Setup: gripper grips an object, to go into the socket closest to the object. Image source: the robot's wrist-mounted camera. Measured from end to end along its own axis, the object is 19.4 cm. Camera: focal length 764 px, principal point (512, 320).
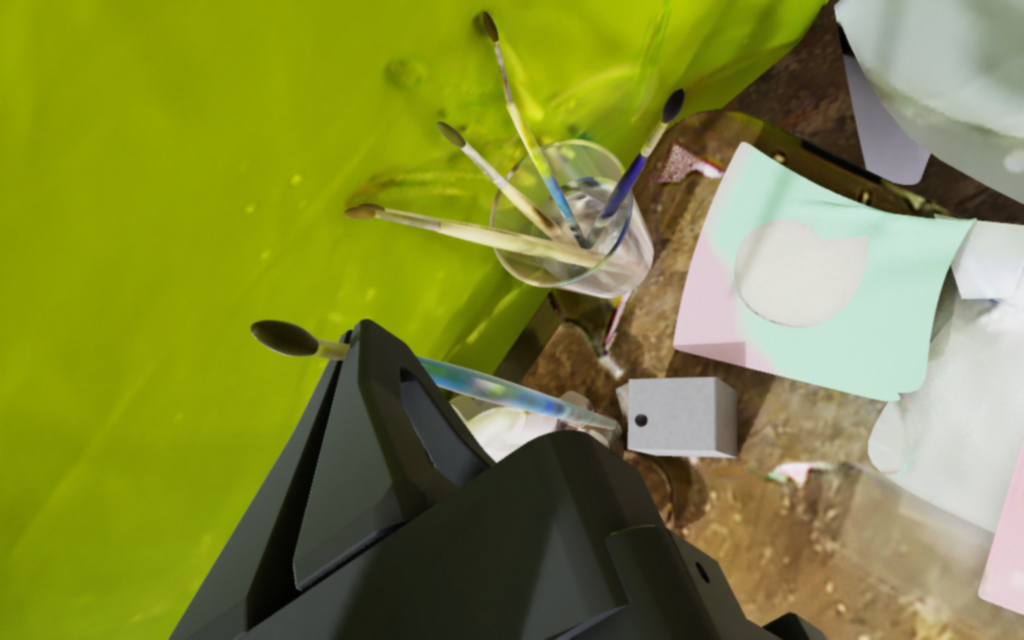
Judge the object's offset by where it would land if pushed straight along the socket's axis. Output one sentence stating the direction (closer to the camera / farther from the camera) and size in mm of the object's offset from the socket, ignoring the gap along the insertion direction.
The object is 7.7 mm closer to the camera.
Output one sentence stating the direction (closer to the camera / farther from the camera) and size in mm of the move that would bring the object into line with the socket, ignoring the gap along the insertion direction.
Move it 7.7 mm farther from the camera.
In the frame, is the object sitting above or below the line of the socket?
Below
